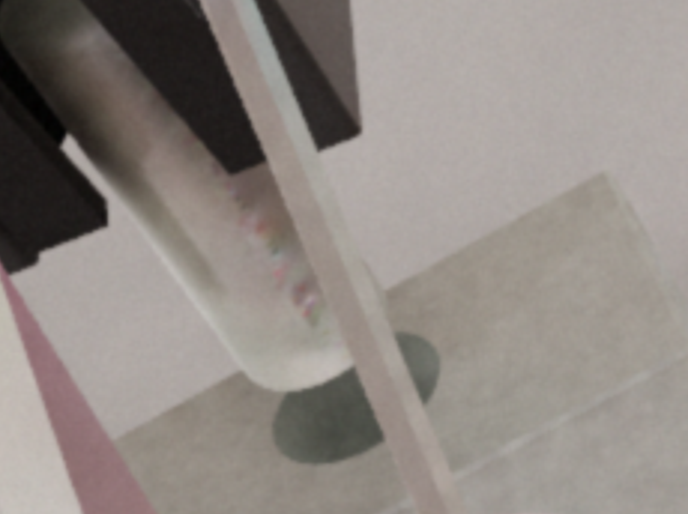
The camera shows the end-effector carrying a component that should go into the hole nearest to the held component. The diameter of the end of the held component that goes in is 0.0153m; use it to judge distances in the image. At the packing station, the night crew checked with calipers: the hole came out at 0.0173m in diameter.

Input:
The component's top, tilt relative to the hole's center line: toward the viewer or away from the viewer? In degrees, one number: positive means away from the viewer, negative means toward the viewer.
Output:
-4
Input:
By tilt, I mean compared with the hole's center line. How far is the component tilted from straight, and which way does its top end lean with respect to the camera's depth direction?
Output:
4 degrees, top end toward the camera
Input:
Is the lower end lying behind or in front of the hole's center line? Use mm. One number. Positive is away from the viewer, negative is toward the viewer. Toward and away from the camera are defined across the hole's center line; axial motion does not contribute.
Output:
-0.3
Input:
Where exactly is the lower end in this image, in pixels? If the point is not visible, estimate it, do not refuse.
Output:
(321, 341)
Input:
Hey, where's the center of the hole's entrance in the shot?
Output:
(355, 397)
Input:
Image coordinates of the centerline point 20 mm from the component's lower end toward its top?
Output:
(222, 194)
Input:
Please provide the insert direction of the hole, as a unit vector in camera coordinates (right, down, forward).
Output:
[0.50, 0.69, 0.53]
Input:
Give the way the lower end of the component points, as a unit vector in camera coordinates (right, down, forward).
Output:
[0.50, 0.64, 0.59]
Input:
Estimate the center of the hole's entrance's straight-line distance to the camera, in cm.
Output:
48.3 cm
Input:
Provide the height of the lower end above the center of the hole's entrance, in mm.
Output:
7.5
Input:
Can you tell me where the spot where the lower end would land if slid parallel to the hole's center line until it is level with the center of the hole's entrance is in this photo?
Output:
(358, 398)
